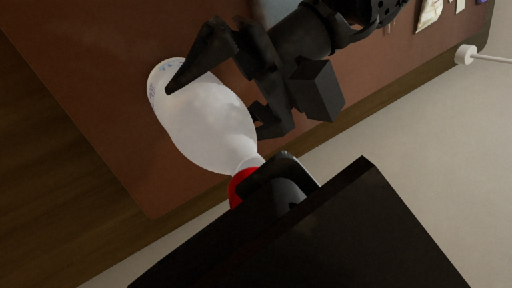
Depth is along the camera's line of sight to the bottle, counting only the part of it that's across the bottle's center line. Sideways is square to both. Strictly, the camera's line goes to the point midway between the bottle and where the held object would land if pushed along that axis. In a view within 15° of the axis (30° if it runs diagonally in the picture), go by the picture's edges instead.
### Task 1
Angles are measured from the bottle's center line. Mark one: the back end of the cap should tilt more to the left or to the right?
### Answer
right
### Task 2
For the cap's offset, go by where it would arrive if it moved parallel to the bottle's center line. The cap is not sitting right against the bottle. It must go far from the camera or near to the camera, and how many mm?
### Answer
Far from the camera, by 8 mm.
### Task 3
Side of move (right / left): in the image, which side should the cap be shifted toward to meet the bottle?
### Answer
Right
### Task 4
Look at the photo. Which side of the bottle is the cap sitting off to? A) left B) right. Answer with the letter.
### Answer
A
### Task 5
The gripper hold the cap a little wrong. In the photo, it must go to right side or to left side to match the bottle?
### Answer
Right side
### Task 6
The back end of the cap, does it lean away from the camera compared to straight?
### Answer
No
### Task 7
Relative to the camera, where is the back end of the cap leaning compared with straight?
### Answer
Toward the camera
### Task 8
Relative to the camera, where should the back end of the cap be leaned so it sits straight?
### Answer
Away from the camera
